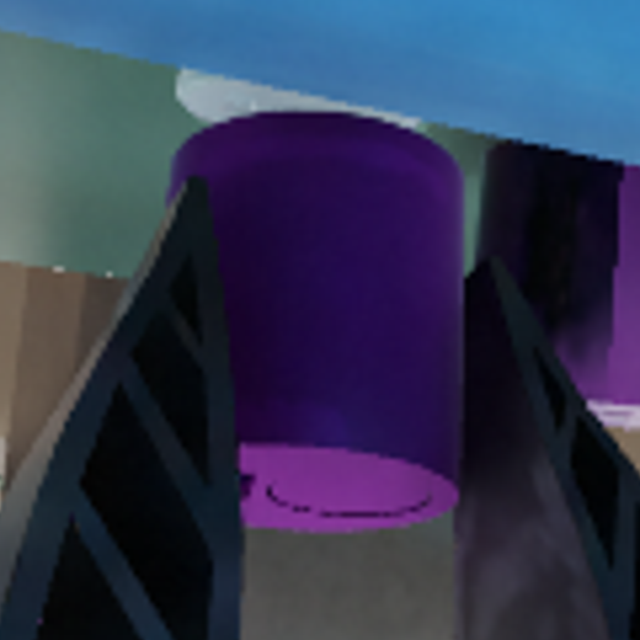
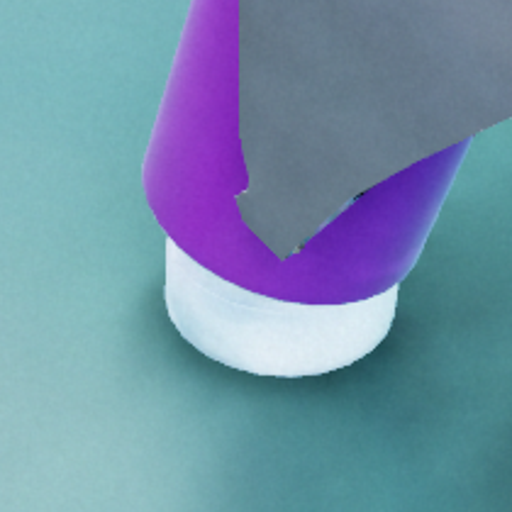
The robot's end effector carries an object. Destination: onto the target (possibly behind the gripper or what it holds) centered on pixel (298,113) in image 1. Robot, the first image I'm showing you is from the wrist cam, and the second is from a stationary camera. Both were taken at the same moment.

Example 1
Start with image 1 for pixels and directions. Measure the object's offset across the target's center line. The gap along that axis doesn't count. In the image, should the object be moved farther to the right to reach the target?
No
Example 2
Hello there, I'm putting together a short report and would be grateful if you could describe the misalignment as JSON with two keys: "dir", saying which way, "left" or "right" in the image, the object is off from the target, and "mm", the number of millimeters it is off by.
{"dir": "right", "mm": 2.4}
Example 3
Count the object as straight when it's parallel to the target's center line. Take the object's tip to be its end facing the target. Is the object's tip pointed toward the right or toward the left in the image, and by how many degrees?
Toward the left, 2.2°
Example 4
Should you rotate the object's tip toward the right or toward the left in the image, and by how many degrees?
Toward the right, 2.2°
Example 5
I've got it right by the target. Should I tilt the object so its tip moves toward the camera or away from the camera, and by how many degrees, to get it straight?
Tip toward the camera, 13.2°
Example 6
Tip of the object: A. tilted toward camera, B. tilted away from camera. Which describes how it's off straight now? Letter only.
B
